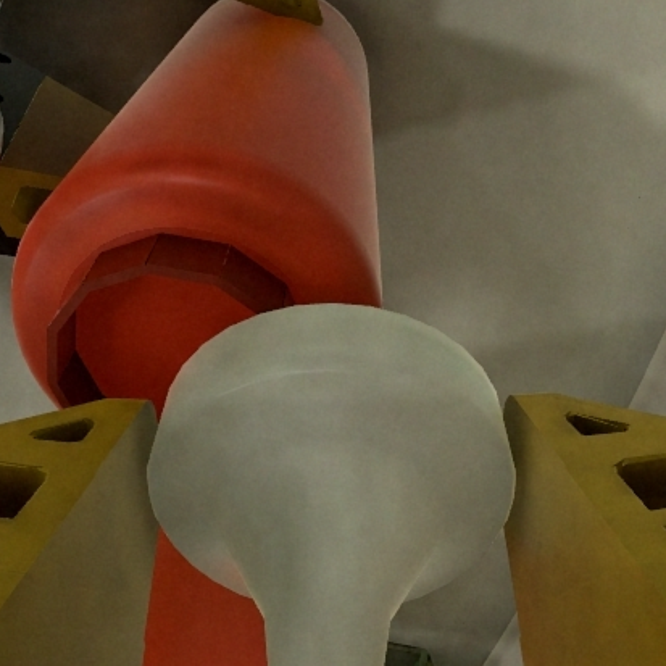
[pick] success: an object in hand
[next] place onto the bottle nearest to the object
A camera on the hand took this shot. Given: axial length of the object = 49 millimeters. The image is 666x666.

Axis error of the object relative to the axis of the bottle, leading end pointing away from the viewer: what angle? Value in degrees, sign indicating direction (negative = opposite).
-1.3
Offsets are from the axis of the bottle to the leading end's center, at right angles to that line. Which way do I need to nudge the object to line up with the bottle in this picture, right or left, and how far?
Left, 20.4 mm
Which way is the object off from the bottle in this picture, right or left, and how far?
Right, 20.4 mm
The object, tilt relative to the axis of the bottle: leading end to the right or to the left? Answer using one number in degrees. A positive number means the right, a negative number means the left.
-0.4
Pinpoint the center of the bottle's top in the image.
[172, 383]
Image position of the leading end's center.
[332, 437]
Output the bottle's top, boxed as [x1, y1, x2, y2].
[45, 267, 307, 480]
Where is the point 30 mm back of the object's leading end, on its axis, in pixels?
[326, 638]
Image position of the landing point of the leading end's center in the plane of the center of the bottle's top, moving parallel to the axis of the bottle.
[333, 400]
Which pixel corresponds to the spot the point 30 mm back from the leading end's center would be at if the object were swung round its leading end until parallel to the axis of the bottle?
[325, 634]
